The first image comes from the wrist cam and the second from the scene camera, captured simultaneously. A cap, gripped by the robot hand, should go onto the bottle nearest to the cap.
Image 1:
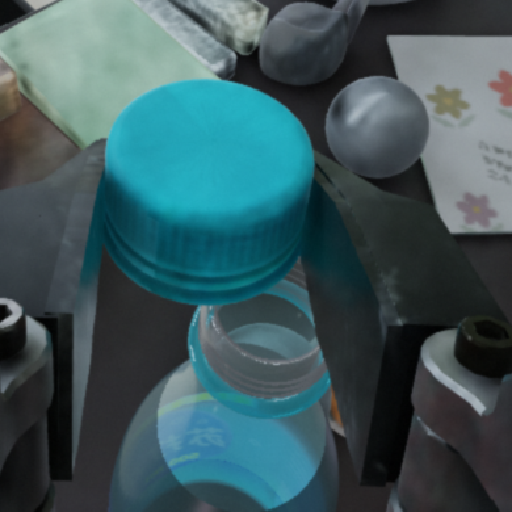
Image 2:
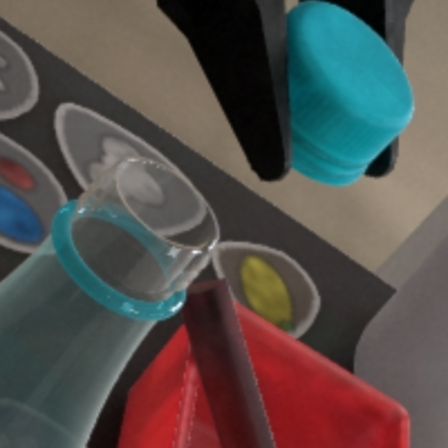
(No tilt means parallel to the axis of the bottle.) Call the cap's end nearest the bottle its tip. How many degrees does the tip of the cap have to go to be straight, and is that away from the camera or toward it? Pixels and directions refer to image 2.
4°, toward the camera
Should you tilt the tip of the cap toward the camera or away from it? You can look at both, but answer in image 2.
toward
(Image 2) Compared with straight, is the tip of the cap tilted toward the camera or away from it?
The tip is tilted 4° away from the camera.
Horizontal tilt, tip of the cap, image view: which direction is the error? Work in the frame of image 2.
Left
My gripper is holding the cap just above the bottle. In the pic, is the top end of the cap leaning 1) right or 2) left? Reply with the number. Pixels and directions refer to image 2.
1
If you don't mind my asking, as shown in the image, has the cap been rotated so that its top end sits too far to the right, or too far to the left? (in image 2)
Its top end sits 5° too far to the right.
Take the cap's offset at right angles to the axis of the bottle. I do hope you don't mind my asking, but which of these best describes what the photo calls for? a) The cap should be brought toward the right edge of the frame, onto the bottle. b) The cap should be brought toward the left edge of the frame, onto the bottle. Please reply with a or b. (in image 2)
b
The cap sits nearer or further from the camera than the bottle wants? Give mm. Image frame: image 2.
Further, 12.0 mm.
